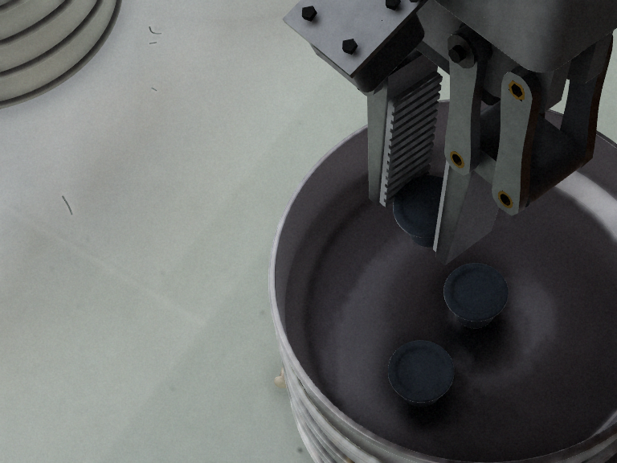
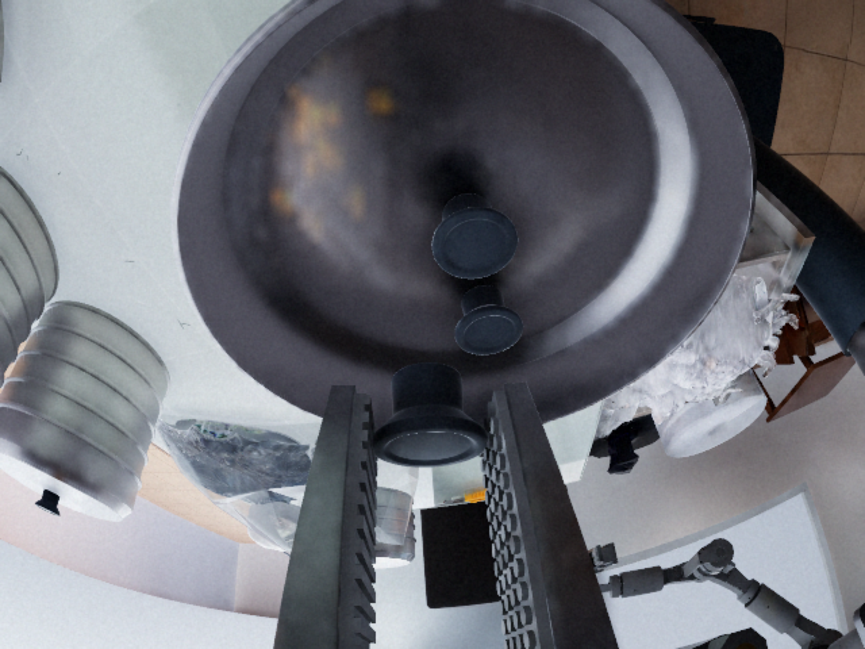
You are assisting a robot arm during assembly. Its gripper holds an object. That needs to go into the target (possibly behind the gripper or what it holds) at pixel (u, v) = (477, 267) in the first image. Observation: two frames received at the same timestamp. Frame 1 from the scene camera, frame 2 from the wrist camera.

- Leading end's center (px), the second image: (426, 381)
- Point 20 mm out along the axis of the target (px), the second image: (506, 364)
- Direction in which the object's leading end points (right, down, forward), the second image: [-0.05, -0.78, 0.62]
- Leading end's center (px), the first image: (430, 228)
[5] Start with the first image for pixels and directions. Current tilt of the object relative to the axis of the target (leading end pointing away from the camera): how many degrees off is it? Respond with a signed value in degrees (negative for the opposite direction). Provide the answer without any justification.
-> 2
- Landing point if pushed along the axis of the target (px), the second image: (422, 323)
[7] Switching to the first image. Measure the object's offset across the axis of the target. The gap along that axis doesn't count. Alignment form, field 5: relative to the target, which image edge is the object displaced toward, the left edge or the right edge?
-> Left edge
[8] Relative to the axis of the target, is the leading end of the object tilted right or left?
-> Right
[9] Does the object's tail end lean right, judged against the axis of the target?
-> No
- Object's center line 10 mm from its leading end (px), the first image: (429, 214)
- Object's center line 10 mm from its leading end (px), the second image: (428, 420)
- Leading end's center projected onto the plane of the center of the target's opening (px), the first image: (430, 252)
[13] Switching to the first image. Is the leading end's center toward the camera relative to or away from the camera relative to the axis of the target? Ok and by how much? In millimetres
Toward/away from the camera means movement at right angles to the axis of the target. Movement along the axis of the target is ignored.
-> 5.4 mm away
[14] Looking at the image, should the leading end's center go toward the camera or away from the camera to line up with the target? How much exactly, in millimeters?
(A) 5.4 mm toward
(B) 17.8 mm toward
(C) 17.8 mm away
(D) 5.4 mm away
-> A
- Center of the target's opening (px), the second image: (490, 299)
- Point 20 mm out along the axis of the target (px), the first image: (479, 240)
